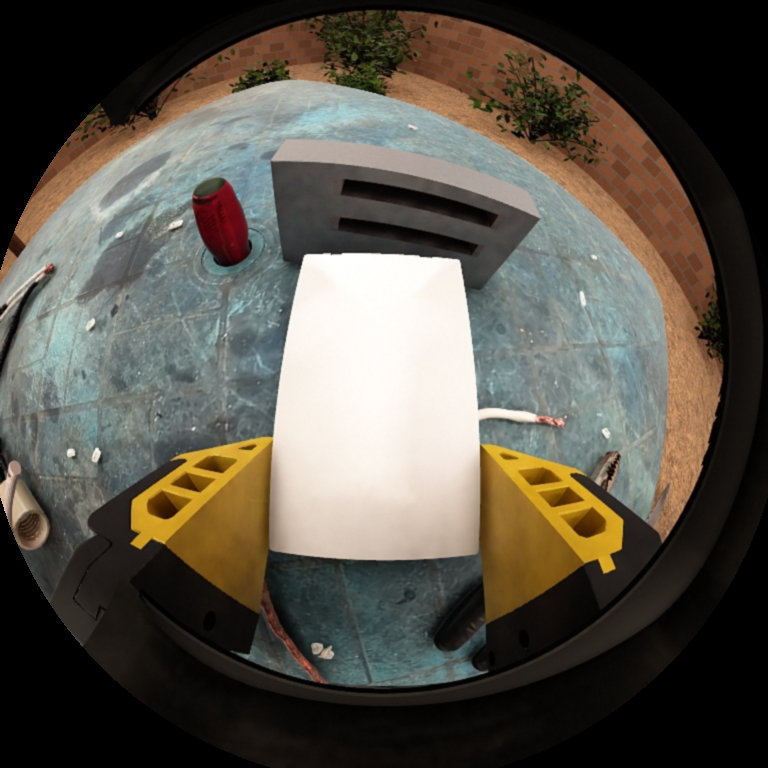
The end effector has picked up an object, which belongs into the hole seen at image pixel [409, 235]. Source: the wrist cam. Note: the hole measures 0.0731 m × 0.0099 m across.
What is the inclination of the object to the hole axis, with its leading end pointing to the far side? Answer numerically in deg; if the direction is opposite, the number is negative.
1
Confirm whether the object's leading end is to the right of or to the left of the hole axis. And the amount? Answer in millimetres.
13.3 mm left
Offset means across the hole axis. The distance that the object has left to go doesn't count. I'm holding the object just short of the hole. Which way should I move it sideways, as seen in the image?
Right.
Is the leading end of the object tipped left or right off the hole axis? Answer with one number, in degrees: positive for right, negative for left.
-1
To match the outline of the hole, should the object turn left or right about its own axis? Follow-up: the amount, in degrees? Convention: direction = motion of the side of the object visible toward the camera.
10° right
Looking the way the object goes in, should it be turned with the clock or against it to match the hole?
With it
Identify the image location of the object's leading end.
[381, 258]
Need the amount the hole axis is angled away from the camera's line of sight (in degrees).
42
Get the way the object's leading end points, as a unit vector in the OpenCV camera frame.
[0.02, -0.95, 0.31]
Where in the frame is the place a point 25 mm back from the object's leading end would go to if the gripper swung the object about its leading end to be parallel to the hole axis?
[378, 302]
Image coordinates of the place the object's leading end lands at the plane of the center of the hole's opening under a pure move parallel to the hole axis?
[383, 231]
